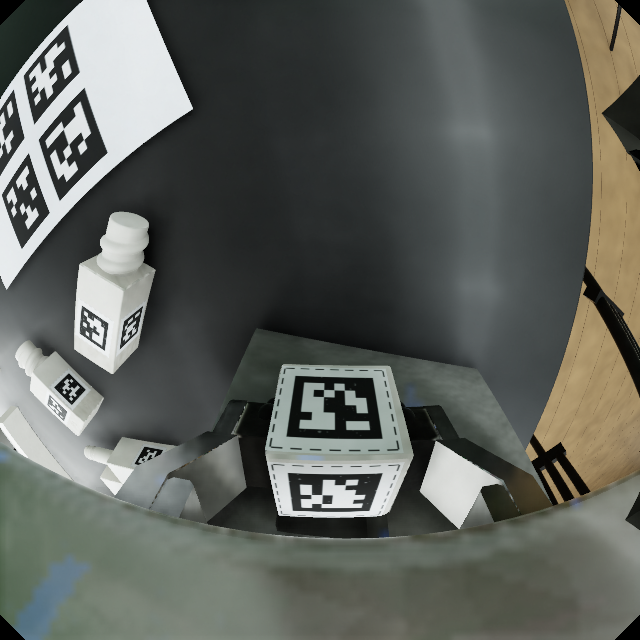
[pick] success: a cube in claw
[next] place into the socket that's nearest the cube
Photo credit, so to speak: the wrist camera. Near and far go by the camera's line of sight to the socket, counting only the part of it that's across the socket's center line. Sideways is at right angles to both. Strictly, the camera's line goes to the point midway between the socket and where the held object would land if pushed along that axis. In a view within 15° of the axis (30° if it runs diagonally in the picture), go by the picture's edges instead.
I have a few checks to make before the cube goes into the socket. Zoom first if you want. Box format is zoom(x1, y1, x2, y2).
zoom(190, 360, 450, 620)
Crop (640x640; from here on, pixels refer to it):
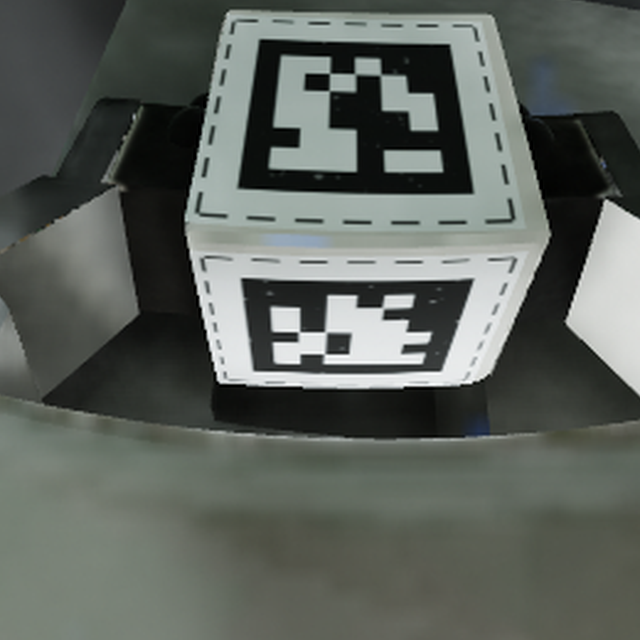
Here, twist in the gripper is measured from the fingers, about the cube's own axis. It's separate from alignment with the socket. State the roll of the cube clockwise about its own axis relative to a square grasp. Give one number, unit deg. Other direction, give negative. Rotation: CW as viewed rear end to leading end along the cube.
-1
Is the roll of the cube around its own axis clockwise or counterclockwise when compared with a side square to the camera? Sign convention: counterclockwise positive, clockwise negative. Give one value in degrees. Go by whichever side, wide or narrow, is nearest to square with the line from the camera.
+5
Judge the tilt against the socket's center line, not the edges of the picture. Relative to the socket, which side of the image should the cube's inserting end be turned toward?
Left
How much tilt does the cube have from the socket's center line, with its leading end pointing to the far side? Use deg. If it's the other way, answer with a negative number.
+6
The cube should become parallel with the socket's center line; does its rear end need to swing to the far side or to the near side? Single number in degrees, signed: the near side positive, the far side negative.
-6
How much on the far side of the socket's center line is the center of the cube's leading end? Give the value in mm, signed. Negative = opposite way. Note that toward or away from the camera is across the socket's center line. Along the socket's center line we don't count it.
+3
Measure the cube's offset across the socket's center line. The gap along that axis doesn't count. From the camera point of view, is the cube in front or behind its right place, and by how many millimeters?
Behind, 3 mm
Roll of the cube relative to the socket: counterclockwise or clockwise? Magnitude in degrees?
counterclockwise, 2°
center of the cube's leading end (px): [350, 278]
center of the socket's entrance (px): [355, 320]
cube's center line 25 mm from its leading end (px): [363, 142]
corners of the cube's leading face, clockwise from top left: [237, 179], [459, 182], [489, 385], [213, 385]
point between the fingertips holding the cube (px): [357, 159]
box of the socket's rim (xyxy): [208, 203, 491, 443]
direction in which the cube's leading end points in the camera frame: [-0.02, 0.87, 0.49]
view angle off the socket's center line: 33°
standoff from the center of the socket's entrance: 4 mm
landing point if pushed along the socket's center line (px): [343, 294]
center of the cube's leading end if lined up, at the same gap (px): [363, 304]
